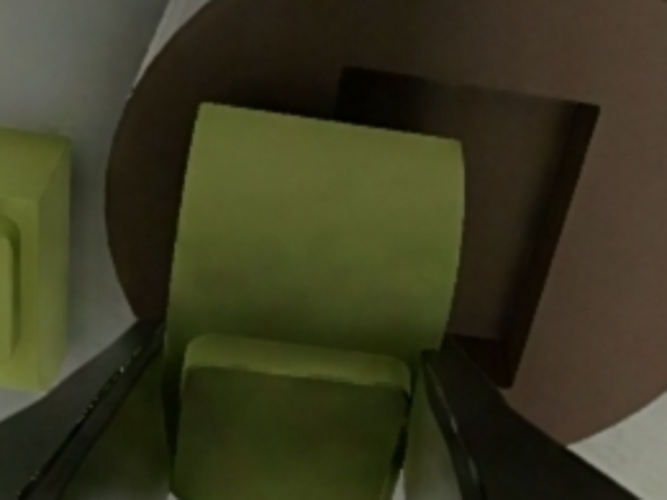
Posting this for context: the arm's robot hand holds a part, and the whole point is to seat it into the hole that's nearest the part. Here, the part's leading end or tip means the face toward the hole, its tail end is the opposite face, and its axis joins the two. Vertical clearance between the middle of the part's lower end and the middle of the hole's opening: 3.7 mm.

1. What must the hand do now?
Swing the part's tail end 4° towards the camera, pivoting on its leading end. Shift the part 17.4 mm right and 1.9 mm towards the camera. Then push it straight in.
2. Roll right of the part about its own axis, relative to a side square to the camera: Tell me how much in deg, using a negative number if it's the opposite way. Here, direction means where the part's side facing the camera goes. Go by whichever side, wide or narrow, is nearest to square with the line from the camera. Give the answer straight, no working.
+5
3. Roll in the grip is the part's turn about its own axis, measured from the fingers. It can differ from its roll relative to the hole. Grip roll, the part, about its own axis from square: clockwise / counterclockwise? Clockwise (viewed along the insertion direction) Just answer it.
clockwise
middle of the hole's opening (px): x=434, y=242
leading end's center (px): x=304, y=267
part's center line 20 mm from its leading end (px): x=296, y=380
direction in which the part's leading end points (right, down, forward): [0.00, -0.60, 0.80]
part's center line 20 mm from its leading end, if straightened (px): x=292, y=370
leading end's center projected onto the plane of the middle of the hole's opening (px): x=306, y=250
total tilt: 5°
